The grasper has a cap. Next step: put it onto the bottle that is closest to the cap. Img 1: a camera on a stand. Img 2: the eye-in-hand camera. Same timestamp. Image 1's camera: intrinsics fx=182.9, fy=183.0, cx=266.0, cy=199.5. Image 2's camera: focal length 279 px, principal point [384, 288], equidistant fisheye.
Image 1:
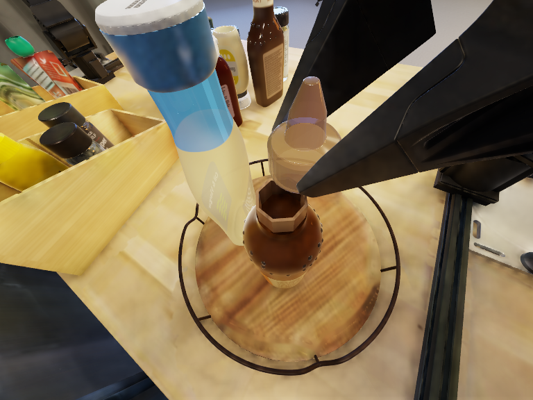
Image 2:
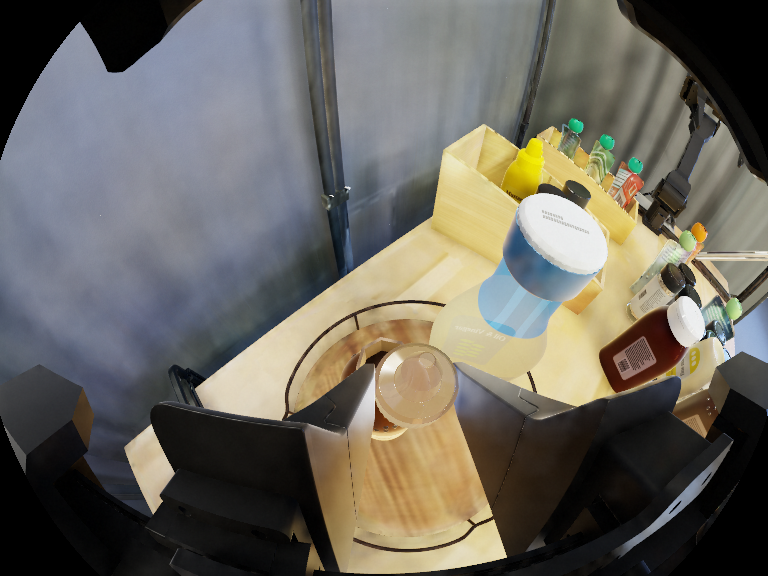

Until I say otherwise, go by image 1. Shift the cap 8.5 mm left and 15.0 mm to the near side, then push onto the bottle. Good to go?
Yes. It's already straight, so go ahead.
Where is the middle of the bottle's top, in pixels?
[280, 197]
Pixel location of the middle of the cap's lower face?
[301, 167]
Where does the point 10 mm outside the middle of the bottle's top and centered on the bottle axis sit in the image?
[280, 185]
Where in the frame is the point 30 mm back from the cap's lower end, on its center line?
[308, 108]
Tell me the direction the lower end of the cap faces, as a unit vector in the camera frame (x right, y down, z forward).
[0.08, 0.51, 0.85]
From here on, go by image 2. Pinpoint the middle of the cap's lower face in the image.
[412, 391]
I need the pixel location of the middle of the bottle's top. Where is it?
[385, 363]
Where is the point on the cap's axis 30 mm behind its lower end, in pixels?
[422, 369]
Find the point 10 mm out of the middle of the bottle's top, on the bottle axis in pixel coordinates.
[385, 355]
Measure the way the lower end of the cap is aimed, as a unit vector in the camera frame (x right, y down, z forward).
[-0.01, 0.56, 0.83]
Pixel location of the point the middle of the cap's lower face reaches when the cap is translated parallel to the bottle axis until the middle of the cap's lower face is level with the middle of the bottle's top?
[411, 393]
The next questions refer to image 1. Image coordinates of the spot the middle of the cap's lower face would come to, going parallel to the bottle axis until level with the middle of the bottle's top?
[300, 172]
